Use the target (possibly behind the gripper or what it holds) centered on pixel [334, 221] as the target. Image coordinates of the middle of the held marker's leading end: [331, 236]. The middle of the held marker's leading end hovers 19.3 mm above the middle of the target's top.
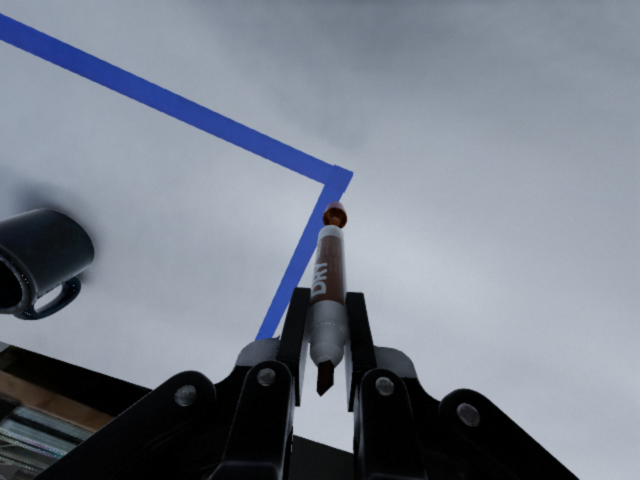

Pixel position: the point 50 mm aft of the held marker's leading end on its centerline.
[329, 276]
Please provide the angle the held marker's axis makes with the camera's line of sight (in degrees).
24°
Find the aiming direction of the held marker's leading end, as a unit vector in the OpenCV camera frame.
[0.05, -0.42, 0.90]
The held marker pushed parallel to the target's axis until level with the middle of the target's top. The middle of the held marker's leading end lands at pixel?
[332, 225]
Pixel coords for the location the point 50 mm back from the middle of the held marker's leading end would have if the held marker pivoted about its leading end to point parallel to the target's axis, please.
[328, 277]
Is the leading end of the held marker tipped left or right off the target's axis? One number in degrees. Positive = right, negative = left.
-1
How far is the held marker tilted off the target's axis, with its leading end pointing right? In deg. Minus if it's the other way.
-1
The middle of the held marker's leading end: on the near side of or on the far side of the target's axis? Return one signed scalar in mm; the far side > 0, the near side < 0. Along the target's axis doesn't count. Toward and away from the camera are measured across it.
3.3
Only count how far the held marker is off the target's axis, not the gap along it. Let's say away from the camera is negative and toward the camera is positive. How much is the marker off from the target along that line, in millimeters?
-3.3 mm
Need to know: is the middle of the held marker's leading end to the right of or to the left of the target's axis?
Left
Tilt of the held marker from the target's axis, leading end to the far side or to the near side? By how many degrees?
Far side, 1°
